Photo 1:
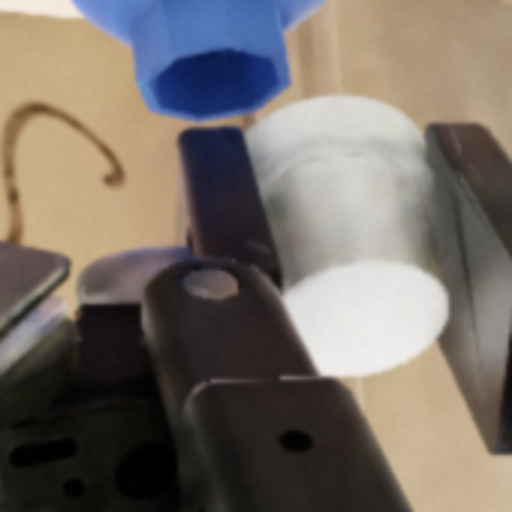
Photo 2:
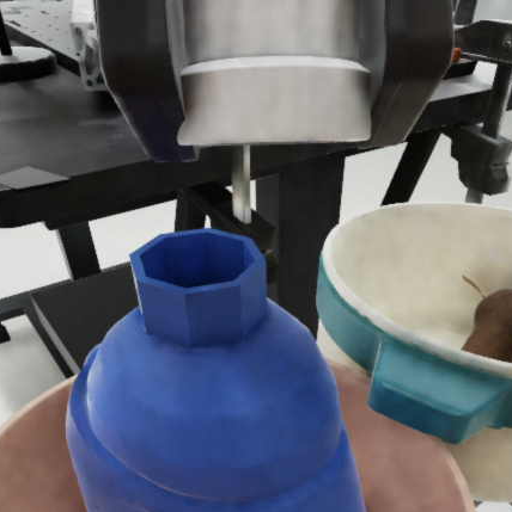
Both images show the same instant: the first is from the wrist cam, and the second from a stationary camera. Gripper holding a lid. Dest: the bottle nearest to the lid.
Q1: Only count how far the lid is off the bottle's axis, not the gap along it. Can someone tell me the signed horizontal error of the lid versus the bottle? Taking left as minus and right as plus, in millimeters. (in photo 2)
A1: +11 mm
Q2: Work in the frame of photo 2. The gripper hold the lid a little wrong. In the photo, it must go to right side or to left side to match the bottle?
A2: Left side
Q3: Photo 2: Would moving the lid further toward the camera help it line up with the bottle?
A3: Yes
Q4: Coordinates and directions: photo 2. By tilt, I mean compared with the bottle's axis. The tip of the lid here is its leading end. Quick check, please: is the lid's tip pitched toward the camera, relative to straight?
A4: Yes
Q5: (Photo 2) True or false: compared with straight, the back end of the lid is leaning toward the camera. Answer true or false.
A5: false
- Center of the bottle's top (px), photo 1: (215, 83)
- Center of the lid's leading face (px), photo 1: (322, 169)
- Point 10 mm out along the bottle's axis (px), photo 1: (223, 155)
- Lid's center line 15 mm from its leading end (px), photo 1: (345, 266)
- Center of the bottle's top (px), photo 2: (197, 256)
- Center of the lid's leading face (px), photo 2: (273, 143)
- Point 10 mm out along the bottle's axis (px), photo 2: (189, 184)
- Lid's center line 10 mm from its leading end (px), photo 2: (271, 47)
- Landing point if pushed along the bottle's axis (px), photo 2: (273, 246)
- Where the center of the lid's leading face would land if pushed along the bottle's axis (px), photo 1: (306, 68)
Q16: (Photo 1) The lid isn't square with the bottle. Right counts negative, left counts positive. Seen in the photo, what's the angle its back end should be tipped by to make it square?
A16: 2°
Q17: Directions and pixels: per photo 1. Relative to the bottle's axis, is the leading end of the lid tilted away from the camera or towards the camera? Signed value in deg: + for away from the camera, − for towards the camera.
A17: 18
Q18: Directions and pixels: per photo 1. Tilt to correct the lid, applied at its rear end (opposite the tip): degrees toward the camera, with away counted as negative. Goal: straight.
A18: -18°
